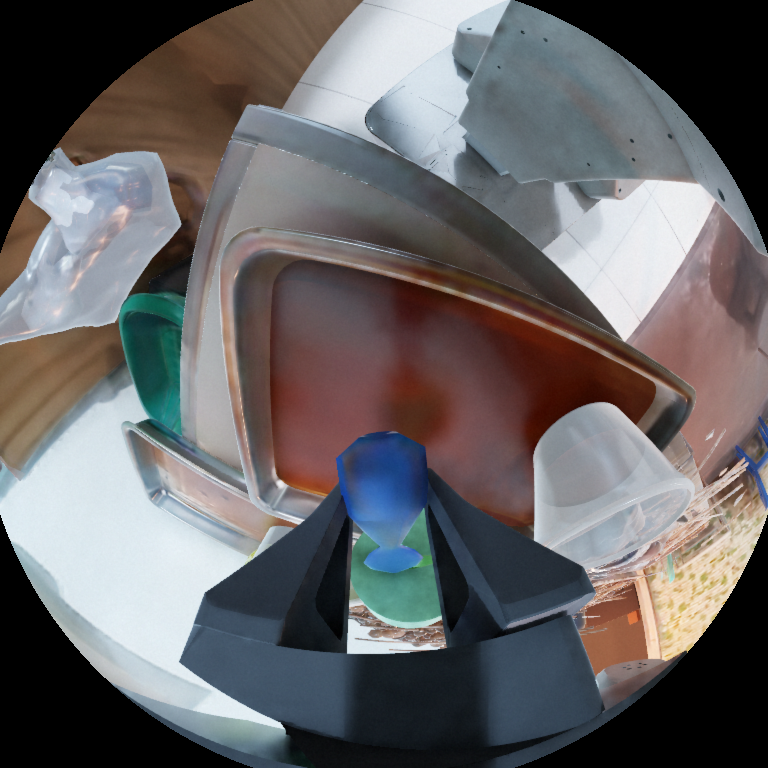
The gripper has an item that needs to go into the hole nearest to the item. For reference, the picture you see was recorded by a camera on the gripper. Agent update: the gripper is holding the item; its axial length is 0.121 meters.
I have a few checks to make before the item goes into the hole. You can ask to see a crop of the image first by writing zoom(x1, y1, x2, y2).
zoom(310, 450, 490, 630)
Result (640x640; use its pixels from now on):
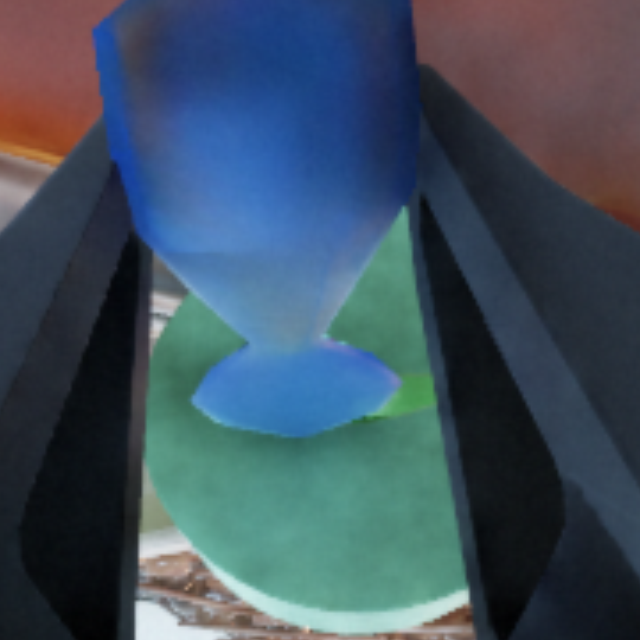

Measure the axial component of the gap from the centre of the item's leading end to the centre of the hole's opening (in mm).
1.4 mm

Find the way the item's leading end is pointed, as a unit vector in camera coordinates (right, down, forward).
[0.06, 0.82, 0.57]

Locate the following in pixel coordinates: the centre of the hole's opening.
[363, 401]

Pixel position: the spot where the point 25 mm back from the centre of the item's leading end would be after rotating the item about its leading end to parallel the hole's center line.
[295, 384]

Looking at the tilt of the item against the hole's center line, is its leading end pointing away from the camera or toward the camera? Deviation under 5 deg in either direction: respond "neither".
neither

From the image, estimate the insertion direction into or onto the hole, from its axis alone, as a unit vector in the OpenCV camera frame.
[0.07, 0.82, 0.57]

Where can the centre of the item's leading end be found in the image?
[301, 428]

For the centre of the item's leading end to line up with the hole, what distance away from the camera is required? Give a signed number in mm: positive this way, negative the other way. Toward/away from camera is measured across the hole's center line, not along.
+5.3
